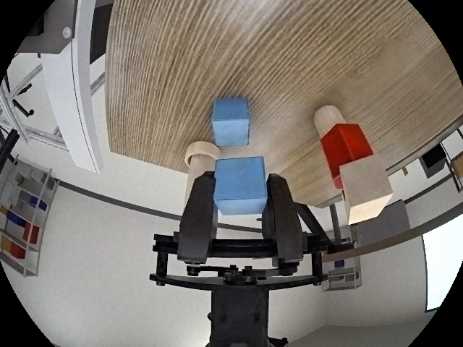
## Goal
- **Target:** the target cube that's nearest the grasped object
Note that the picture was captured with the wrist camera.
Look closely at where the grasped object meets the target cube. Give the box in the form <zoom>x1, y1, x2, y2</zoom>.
<zoom>170, 90, 320, 240</zoom>
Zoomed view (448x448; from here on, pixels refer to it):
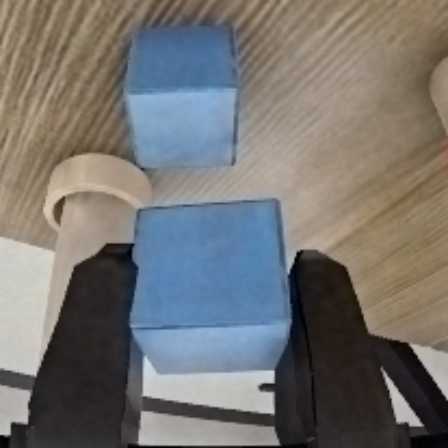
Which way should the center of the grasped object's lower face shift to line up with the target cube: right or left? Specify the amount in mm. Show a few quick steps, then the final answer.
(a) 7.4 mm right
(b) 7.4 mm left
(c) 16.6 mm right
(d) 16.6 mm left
Leading end at x=213, y=239, target cube at x=184, y=132
Gap along the axis ≈ 34.2 mm
Pushed straight on, it lands at x=211, y=131
Its miss has a component of 27.9 px right
Scale that way ≈ 3.78 px/mm
Offset = 27.9 / 3.78 = 7.4 mm
So: b
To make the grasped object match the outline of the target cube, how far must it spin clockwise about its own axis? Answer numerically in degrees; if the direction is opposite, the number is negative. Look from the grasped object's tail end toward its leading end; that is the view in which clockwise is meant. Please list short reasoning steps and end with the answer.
Across its leading end, its midline runs from x=149, y=243 to x=279, y=236
Matched to the target cube, that would run from x=148, y=240 to x=278, y=239
So it's rolled about 5° counterclockwise
So: 5
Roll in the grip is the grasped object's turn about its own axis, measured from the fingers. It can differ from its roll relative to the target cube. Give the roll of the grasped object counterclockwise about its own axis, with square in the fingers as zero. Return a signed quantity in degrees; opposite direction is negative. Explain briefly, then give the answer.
Across its leading end, its midline runs from x=149, y=243 to x=279, y=236
Square in the fingers, that would run from x=147, y=239 to x=278, y=240
So it's rolled about 7° counterclockwise
So: 7
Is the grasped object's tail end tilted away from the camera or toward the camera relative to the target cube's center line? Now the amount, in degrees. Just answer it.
away, 1°
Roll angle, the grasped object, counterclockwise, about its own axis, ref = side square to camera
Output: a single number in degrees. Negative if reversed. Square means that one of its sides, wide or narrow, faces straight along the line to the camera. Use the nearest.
5
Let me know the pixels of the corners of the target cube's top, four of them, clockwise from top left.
x=121, y=90, x=241, y=87, x=237, y=168, x=136, y=170
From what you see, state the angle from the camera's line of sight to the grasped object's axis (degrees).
58°
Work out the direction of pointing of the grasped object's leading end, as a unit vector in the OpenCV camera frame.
[0.02, -0.86, 0.51]
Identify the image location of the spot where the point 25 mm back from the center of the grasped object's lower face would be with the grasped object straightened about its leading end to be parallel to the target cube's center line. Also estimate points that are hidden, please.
x=214, y=344
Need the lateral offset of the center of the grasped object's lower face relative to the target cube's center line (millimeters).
7.4 mm
